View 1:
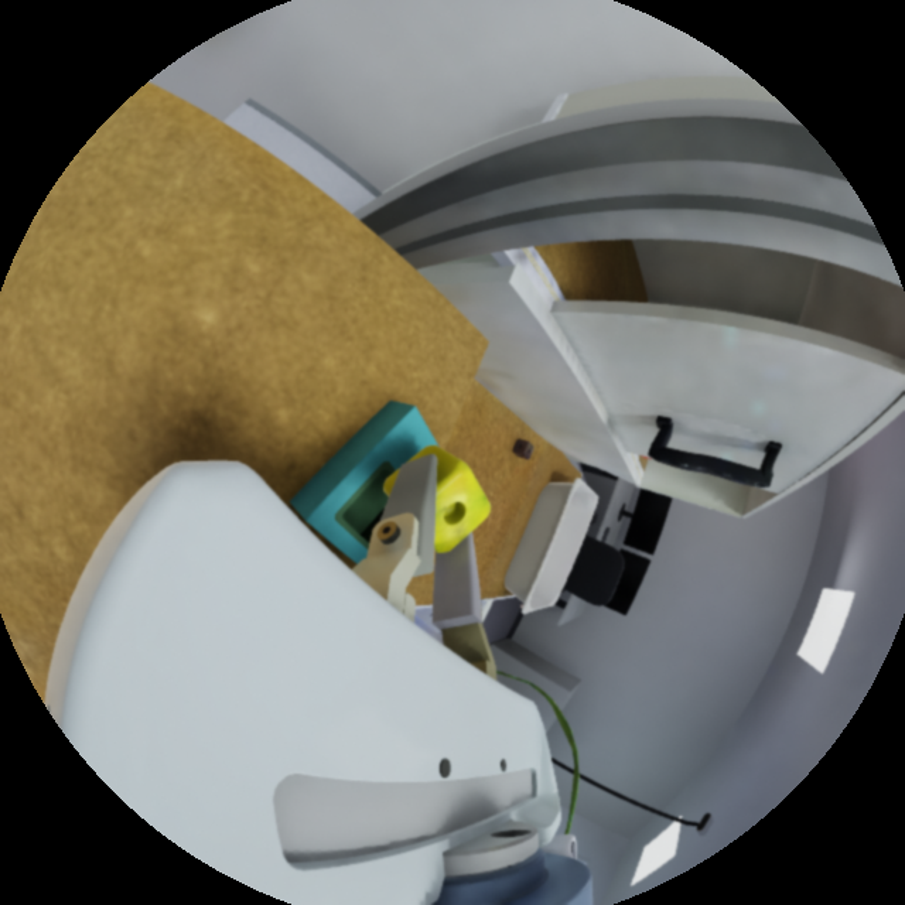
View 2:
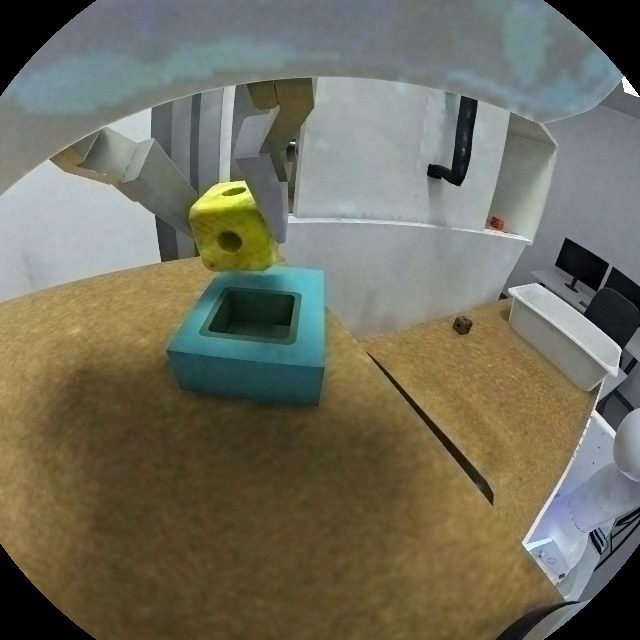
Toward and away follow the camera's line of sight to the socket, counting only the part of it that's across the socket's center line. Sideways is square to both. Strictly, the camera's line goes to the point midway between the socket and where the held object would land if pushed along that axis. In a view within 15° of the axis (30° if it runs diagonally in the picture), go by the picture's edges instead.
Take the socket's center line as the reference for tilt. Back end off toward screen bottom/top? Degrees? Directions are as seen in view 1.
Toward screen bottom, 10°
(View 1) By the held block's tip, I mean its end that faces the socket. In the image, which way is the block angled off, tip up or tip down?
Tip up
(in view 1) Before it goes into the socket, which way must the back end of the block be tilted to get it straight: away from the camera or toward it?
The back end must be tilted 10° away from the camera.
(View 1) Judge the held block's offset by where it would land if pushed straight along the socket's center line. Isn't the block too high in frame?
Yes
